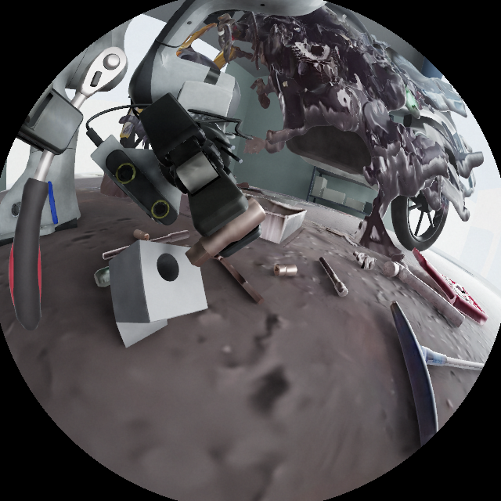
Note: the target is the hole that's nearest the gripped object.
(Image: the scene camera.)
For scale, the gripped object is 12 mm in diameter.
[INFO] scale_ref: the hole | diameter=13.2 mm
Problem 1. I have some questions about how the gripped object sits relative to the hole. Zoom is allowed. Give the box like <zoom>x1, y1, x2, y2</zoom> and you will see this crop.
<zoom>120, 170, 300, 350</zoom>
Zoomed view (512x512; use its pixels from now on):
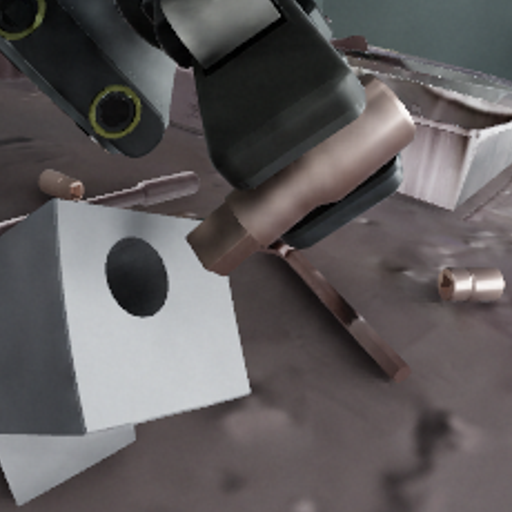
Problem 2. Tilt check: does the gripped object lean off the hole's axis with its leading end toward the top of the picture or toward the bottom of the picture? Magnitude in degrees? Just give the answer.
Down, 20 degrees
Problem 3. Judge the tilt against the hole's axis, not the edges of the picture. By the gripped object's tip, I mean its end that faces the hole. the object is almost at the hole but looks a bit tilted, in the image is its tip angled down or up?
its tip is angled down.
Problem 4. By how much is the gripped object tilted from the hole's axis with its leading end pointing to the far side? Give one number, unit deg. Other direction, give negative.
-26
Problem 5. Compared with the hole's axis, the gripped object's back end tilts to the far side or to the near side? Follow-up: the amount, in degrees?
Far side, 26 degrees
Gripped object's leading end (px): (204, 258)
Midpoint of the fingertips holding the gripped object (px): (319, 177)
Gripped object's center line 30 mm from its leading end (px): (369, 121)
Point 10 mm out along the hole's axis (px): (179, 261)
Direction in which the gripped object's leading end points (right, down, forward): [-0.77, 0.63, -0.03]
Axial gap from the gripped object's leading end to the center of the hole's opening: 15 mm
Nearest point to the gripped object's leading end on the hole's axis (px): (202, 252)
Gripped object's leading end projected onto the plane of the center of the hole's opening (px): (139, 281)
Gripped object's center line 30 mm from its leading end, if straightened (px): (397, 190)
